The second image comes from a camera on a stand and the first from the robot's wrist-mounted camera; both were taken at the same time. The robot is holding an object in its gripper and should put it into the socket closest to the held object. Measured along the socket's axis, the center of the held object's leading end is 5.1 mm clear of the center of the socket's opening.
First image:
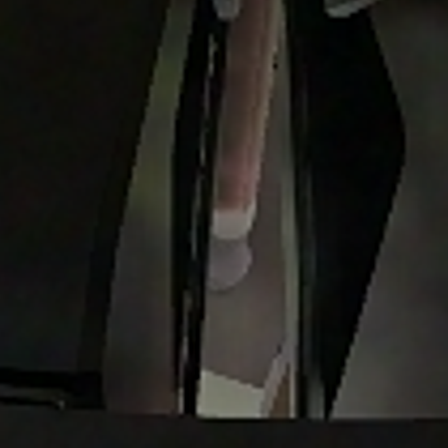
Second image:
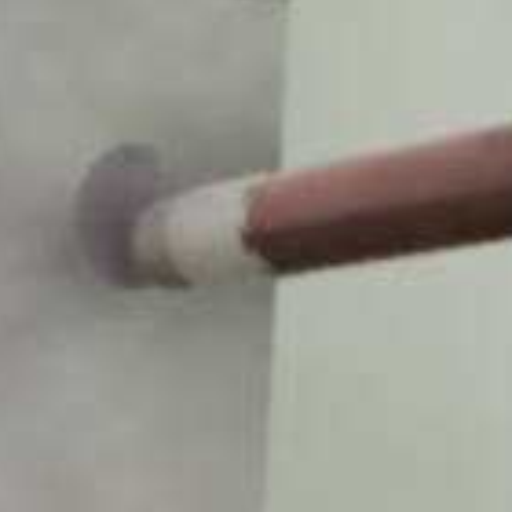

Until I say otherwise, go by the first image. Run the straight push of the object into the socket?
Not yet. Tilt the object's rear end 5° further from the camera, pivoting on its leading end. Move the object 0.0016 m to the left and 0.0021 m nearer to the camera. Then guide it straight in.
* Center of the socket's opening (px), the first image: (214, 257)
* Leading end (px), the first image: (226, 232)
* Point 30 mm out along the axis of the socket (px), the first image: (222, 160)
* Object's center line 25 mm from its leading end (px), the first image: (233, 161)
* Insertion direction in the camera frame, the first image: [-0.09, 0.68, 0.73]
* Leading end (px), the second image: (162, 246)
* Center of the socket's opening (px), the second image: (136, 217)
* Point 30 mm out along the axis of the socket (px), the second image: (382, 203)
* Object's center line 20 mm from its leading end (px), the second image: (323, 216)
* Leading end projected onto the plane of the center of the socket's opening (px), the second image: (124, 247)
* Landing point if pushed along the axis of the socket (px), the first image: (225, 246)
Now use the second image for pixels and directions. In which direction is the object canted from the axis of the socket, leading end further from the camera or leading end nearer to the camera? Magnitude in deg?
0°
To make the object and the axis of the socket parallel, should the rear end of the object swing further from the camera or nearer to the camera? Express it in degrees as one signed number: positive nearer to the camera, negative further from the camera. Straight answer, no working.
0
